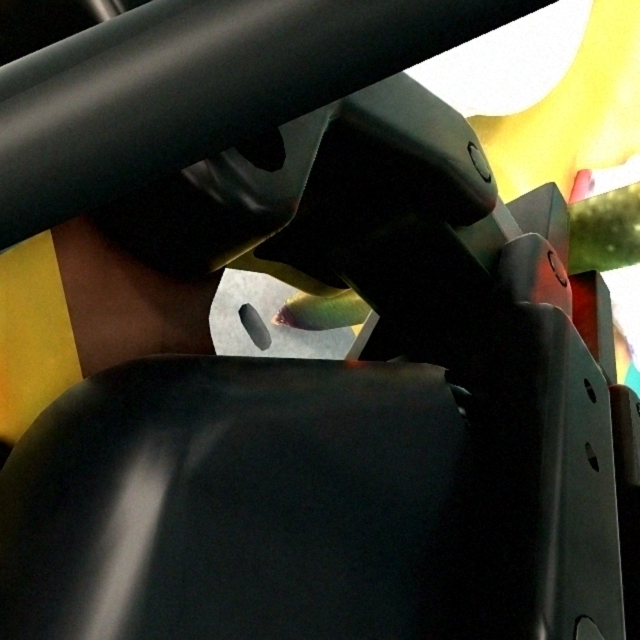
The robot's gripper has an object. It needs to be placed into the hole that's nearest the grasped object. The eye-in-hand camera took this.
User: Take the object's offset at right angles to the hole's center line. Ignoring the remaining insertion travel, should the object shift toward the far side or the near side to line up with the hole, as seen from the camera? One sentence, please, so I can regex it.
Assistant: It should shift toward the near side.

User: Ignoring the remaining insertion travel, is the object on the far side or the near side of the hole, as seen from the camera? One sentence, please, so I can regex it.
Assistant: It is on the far side.

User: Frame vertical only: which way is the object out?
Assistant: Toward the top

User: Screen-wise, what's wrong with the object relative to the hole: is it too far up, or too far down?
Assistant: It's too far up on the screen.

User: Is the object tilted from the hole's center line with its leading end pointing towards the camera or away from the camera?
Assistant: Away

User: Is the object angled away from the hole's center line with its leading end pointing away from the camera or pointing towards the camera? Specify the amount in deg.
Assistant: 4° away

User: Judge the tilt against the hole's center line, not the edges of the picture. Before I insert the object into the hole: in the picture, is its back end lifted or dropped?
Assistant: Lifted

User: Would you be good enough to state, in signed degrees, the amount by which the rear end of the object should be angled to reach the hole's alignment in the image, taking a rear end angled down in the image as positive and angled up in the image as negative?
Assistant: +8°
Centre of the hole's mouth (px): (255, 327)
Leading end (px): (270, 322)
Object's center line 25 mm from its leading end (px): (314, 311)
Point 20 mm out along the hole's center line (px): (291, 328)
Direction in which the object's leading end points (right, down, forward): [-0.58, 0.14, 0.80]

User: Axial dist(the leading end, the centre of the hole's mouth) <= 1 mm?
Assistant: No
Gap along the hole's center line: 4.5 mm
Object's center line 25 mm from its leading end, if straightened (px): (318, 323)
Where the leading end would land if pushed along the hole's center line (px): (263, 322)
